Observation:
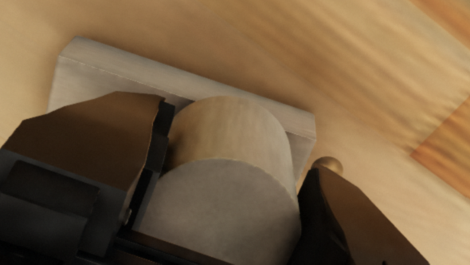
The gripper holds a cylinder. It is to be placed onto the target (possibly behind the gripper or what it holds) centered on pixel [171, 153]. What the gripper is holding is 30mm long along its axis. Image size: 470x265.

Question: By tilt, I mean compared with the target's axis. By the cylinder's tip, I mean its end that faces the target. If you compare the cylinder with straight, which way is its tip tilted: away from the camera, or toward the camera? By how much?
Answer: Away from the camera, 4 degrees
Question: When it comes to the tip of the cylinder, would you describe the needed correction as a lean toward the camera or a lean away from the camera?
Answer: Toward
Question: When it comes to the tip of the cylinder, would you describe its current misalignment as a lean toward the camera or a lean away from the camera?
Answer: Away
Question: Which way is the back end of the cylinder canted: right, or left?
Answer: It's canted right.
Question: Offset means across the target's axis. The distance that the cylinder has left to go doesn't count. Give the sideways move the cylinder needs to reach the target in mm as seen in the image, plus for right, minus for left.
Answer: -11.9 mm
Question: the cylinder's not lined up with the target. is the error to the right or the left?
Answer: to the right
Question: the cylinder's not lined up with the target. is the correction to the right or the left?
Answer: to the left
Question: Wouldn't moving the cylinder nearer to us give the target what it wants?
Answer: No
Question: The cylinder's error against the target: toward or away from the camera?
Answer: Toward
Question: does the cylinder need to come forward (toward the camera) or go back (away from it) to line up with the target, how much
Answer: back, 4.7 mm
